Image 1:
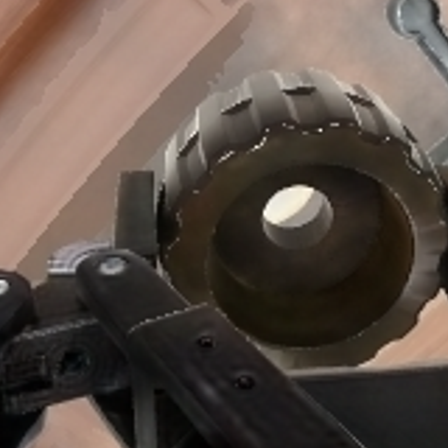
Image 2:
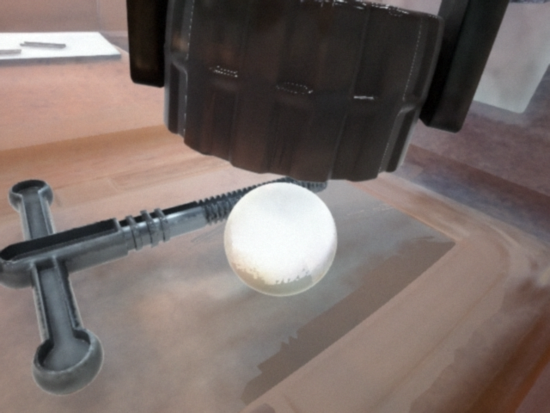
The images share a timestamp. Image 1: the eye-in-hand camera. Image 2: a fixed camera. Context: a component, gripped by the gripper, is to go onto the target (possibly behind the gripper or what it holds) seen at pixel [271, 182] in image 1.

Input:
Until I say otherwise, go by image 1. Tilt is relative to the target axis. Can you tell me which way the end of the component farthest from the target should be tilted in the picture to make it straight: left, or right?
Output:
Right
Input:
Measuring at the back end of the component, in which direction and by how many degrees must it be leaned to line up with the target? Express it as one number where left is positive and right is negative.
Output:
-8°
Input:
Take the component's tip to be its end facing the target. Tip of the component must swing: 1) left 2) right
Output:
1
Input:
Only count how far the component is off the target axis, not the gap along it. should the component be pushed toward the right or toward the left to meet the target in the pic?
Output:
toward the right
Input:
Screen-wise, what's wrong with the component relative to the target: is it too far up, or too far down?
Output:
It's too far up on the screen.
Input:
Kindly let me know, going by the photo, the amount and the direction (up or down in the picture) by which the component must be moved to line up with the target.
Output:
Down, 4 mm
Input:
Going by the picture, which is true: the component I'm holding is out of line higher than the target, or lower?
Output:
higher
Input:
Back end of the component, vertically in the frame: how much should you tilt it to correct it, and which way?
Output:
4°, up
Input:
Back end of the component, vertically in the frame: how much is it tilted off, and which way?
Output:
4°, down
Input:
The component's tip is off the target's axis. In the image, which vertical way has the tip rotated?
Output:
Up
